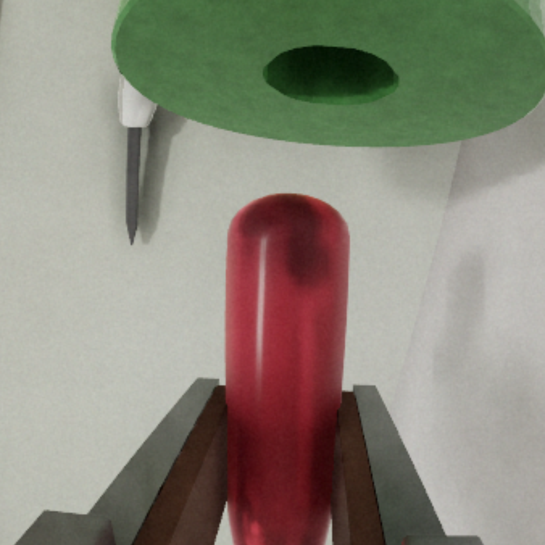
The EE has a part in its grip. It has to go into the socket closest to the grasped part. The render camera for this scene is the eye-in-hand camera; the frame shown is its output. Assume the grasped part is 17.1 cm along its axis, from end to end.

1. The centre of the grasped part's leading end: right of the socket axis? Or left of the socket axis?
left
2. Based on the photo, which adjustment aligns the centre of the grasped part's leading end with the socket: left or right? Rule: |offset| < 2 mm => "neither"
right
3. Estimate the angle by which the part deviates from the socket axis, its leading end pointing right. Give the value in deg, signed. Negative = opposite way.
-2
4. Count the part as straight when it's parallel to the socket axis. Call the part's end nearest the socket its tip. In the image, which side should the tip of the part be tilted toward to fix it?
Right
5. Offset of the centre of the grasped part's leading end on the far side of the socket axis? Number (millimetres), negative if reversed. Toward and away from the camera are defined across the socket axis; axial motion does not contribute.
-2.0
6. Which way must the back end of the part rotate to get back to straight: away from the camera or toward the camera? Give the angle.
Toward the camera, 3°
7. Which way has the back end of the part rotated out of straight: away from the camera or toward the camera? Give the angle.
Away from the camera, 3°
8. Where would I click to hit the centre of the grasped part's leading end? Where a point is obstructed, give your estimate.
[290, 194]
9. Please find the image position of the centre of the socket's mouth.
[330, 78]
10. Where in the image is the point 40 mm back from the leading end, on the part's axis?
[280, 457]
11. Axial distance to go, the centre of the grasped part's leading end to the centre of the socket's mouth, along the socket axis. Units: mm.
21.0 mm
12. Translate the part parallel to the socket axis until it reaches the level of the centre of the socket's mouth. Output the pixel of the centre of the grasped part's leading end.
[300, 70]
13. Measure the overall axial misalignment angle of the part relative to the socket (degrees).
4 degrees
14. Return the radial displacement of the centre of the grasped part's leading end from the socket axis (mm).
5.1 mm
